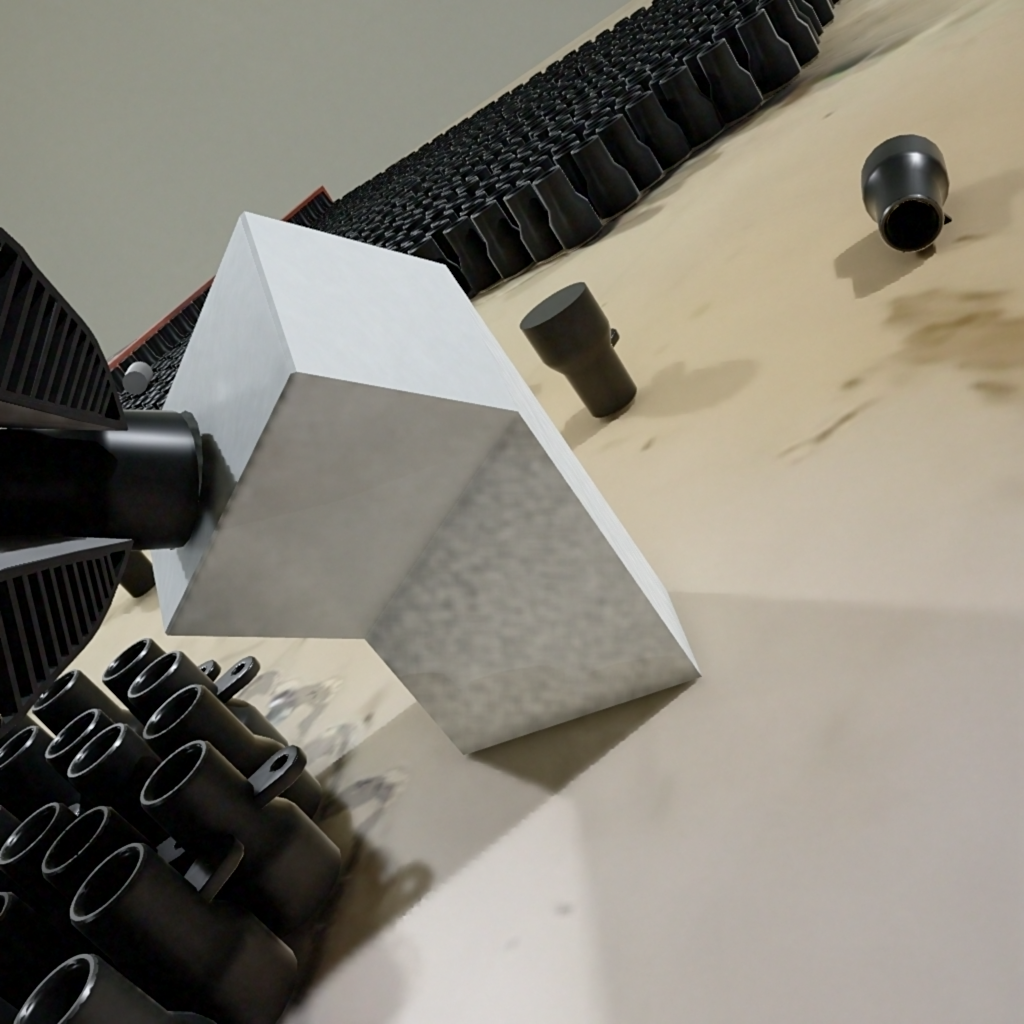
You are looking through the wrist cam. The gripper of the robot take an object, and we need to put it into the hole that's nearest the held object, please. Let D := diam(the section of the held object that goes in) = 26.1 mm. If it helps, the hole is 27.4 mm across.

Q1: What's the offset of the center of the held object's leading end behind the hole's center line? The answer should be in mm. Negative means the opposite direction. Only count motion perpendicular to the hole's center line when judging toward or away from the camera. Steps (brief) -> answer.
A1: Leading end at [174, 479], hole at [178, 480]
Gap along the axis ≈ 2.5 mm
Pushed straight in, it lands at [187, 481]
Its miss has a component of 9.3 px toward the viewer
Scale that way ≈ 1.65 px/mm
Offset = 9.3 / 1.65 = 5.6 mm
Final answer: -5.6
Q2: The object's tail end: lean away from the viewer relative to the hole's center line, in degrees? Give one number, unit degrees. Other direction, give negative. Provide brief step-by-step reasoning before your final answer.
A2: If it were straight, the object would be seen about 73° from end-on
It's seen about 71° from end-on
Its tail end leans 73 - 71 = 2° toward the viewer, so its leading end points away from the viewer
Final answer: -2
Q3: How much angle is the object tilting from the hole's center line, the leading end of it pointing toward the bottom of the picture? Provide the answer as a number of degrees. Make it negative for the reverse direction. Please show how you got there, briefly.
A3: Leading end at [174, 479]
20 mm back along its center line: [63, 482]
If it were straight, that would be at [63, 468]
The difference has a component of 14.1 px toward the bottom of the picture
At about 5.56 px/mm, that's 14.1 / 5.56 = 2.5 mm
Its tail end leans asin(2.5 / 20) = 7° that way, so its leading end points toward the top of the picture
Final answer: -7
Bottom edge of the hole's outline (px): [170, 550]
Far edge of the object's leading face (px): [152, 477]
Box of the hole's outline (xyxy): [155, 411, 202, 549]
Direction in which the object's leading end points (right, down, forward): [0.80, -0.04, 0.60]
